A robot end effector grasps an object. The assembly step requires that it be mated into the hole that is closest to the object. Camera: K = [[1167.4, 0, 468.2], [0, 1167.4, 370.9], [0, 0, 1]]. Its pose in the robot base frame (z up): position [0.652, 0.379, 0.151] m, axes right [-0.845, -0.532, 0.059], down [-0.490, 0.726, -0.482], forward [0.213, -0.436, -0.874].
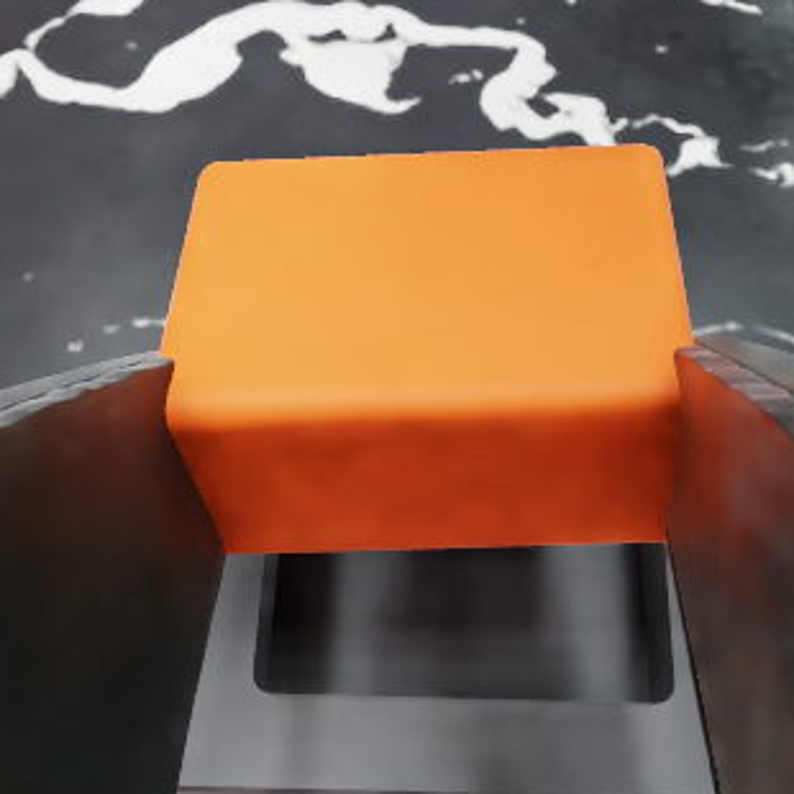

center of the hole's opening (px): (467, 551)
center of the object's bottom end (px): (442, 420)
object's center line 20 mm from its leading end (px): (426, 278)
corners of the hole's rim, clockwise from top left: (279, 413), (656, 427), (676, 704), (250, 692)
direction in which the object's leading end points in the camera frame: [0.05, 0.65, 0.76]
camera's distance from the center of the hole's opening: 13.3 cm
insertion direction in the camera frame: [-0.06, 0.48, 0.87]
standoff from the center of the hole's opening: 20.3 mm
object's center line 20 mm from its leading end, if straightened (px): (451, 315)
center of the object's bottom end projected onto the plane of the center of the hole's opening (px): (435, 498)

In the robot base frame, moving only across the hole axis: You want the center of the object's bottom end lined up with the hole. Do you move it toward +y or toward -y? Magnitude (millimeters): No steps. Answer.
+y, 3.3 mm

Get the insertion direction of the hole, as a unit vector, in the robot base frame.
[0.00, 0.00, -1.00]

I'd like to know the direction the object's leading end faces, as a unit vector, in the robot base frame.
[-0.20, 0.11, -0.97]

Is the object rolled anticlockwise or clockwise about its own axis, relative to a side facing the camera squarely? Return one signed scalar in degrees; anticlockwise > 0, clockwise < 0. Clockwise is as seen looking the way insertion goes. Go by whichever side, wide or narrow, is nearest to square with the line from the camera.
-6

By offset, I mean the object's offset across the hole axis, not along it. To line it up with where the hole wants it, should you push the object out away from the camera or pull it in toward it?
Pull in

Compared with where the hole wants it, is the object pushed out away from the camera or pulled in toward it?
Pushed out

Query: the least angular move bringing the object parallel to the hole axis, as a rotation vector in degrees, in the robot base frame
[-7, -12, 0]

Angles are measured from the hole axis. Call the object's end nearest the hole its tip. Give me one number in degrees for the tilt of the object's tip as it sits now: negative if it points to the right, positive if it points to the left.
-7°

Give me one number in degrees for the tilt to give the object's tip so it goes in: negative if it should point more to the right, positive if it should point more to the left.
+7°

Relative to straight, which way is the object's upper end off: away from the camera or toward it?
Its upper end is off away from the camera.

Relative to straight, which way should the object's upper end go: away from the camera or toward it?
Its upper end should go toward the camera.
